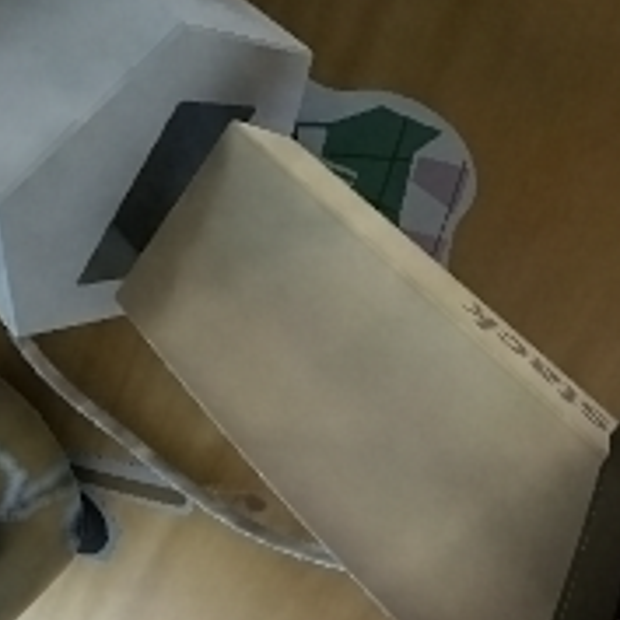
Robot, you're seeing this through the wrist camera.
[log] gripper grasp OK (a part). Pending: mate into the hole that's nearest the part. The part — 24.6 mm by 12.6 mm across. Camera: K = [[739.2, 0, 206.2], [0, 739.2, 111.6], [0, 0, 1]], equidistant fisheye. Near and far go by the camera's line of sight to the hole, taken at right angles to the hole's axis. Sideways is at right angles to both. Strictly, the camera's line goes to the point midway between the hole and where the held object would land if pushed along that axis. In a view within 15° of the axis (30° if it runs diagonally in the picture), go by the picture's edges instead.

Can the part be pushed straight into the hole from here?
Not yet. Swing the part's rear end 5° further from the camera, pivoting on its leading end. Twist it 7° anticlockwise, as seen from its rear end. Move the part 1.5 mm to the left. Then push it straight in.
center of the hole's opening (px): (165, 197)
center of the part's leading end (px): (202, 216)
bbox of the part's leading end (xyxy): [109, 116, 293, 297]
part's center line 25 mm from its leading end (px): (356, 373)
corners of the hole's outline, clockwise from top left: (179, 100), (258, 107), (155, 272), (74, 286)

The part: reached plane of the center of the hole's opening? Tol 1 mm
no
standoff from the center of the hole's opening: 4.9 mm
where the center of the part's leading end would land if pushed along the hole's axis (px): (176, 189)
